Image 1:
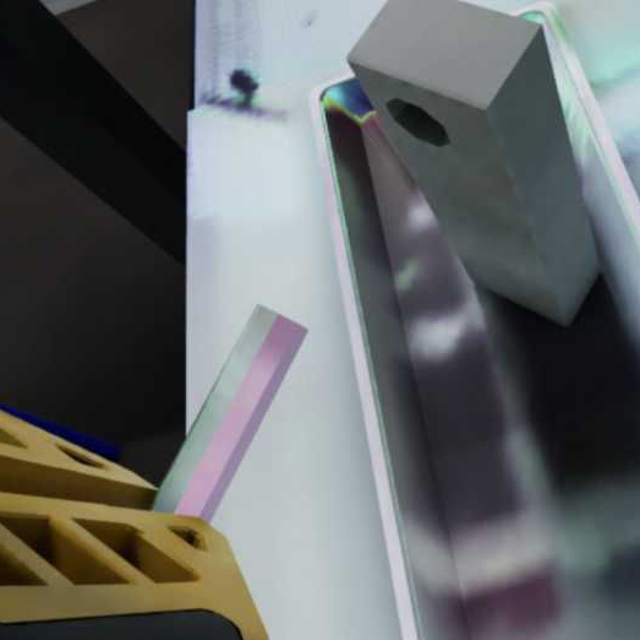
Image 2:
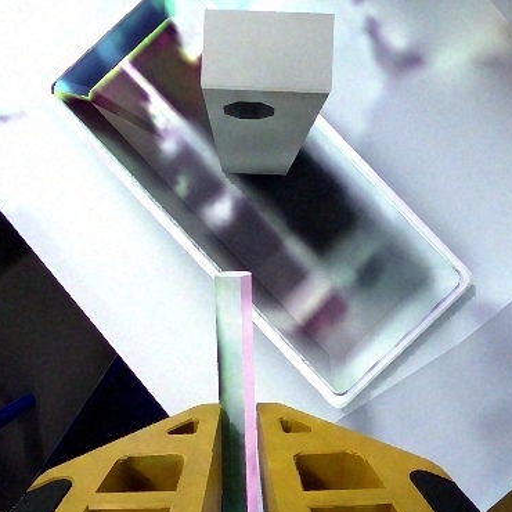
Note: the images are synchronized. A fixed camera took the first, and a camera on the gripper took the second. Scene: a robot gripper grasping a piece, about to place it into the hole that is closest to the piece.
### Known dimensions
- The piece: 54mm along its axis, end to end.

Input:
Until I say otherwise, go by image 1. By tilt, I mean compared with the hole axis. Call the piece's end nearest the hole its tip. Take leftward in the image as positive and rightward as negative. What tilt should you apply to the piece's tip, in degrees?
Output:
-7°
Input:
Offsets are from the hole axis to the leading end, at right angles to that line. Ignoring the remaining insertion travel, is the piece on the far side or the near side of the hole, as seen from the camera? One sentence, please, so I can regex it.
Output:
It is on the far side.
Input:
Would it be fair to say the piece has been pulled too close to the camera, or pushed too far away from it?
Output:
pushed
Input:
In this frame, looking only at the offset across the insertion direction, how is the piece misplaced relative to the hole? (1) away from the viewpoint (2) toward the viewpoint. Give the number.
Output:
1
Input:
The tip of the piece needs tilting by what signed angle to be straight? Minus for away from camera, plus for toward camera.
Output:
-3°
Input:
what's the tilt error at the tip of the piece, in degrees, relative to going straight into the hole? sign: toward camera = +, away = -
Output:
+3°
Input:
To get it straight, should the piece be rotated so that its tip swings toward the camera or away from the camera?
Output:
Away from the camera
